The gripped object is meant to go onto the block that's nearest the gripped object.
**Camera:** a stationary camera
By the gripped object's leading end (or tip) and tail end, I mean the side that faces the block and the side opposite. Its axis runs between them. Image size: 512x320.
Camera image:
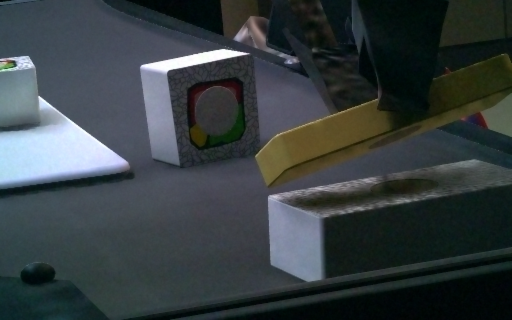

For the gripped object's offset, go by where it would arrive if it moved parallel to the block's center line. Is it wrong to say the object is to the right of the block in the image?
Yes
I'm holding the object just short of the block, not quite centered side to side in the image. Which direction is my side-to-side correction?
Rightward.
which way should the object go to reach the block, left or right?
right
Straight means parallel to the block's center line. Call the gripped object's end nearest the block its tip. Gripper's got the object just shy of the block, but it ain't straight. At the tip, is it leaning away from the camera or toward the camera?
Toward
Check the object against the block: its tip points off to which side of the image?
Right
